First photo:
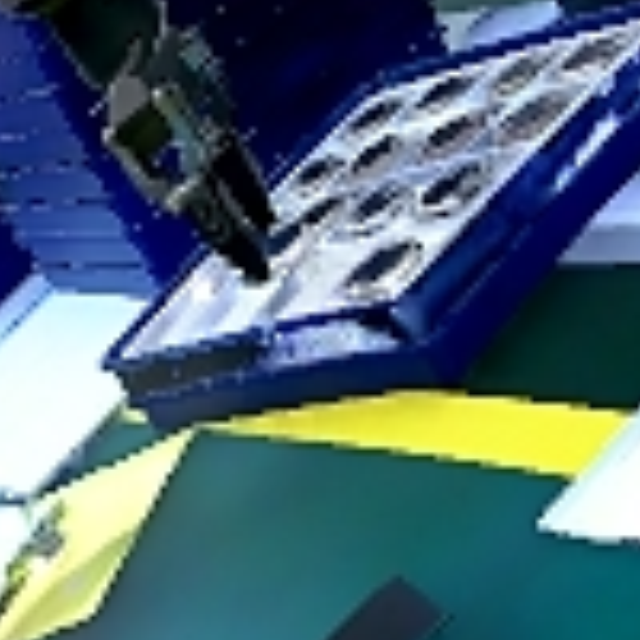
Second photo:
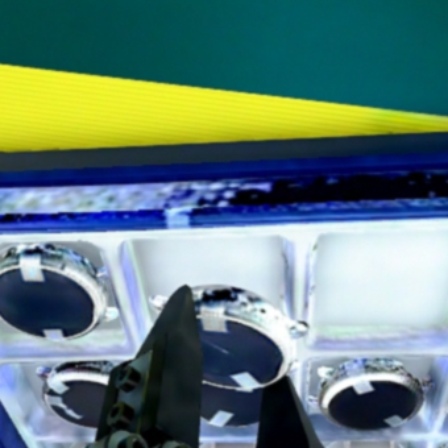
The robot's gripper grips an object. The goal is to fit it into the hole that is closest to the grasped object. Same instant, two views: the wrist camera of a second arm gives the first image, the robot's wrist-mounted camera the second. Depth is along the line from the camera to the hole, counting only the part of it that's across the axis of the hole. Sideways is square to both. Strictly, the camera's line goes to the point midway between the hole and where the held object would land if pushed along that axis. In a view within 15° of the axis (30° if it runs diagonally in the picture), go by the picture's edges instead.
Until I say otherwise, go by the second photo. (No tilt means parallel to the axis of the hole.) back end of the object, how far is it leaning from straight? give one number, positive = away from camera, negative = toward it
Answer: +4°

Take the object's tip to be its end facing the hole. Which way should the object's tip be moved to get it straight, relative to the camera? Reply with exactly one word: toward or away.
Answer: away

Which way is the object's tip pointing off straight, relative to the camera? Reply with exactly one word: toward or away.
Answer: toward

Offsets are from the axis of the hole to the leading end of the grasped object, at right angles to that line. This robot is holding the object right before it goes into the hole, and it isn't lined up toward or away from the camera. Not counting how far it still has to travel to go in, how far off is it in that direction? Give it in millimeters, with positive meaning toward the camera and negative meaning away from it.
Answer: +7.6 mm

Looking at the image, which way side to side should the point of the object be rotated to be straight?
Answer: Left

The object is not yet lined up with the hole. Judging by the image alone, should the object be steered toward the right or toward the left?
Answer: Toward the left

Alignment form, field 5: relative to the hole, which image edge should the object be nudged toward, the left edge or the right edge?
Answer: Left edge

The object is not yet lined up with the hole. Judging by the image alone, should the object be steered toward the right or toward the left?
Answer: Toward the left
